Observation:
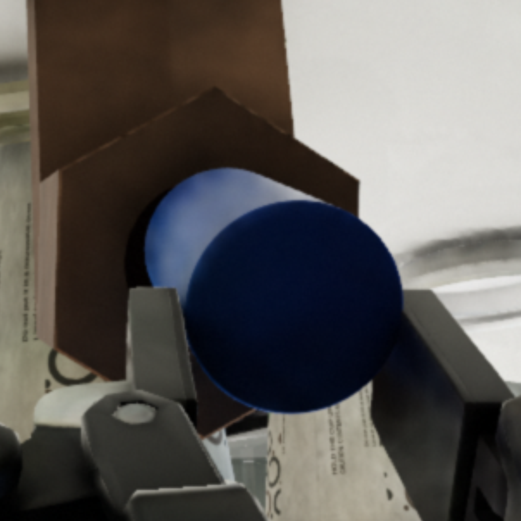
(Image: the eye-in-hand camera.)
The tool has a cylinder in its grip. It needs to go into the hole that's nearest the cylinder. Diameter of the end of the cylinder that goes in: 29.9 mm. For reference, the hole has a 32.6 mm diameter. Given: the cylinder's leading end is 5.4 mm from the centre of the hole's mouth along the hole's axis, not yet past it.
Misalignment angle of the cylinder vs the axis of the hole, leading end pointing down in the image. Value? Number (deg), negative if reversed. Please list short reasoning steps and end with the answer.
Leading end at [224, 248]
50 mm back along its center line: [279, 297]
If it were straight, that would be at [312, 244]
The difference has a component of 53.3 px down in the image
At about 6.98 px/mm, that's 53.3 / 6.98 = 7.6 mm
Its back end leans asin(7.6 / 50) = 9° that way, so its leading end points up in the image
So: -9
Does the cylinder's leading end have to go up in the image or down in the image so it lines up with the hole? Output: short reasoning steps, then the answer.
Leading end at [224, 248], hole at [209, 263]
Gap along the axis ≈ 5.4 mm
Pushed straight in, it lands at [217, 248]
Its miss has a component of 15.2 px up in the image
Scale that way ≈ 5.26 px/mm
Offset = 15.2 / 5.26 = 2.9 mm
So: Down
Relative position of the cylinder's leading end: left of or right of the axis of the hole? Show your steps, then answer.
Leading end at [224, 248], hole at [209, 263]
Gap along the axis ≈ 5.4 mm
Pushed straight in, it lands at [217, 248]
Its miss has a component of 7.8 px right
Scale that way ≈ 5.15 px/mm
Offset = 7.8 / 5.15 = 1.5 mm
So: Right
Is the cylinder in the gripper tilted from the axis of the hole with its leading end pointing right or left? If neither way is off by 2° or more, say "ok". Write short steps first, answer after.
Leading end at [224, 248]
50 mm back along its center line: [279, 297]
If it were straight, that would be at [312, 244]
The difference has a component of 30.9 px left
At about 6.79 px/mm, that's 30.9 / 6.79 = 4.6 mm
Its back end leans asin(4.6 / 50) = 5° that way, so its leading end points right
So: Right
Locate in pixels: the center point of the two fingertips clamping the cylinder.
[275, 349]
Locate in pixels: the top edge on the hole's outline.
[209, 177]
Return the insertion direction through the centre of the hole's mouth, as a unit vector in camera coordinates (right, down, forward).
[-0.10, -0.04, 0.99]
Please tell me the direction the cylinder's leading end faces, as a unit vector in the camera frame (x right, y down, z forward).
[-0.01, -0.19, 0.98]
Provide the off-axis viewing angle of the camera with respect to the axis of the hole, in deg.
14°
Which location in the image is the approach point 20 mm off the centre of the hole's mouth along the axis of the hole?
[236, 263]
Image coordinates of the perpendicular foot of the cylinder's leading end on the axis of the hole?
[216, 263]
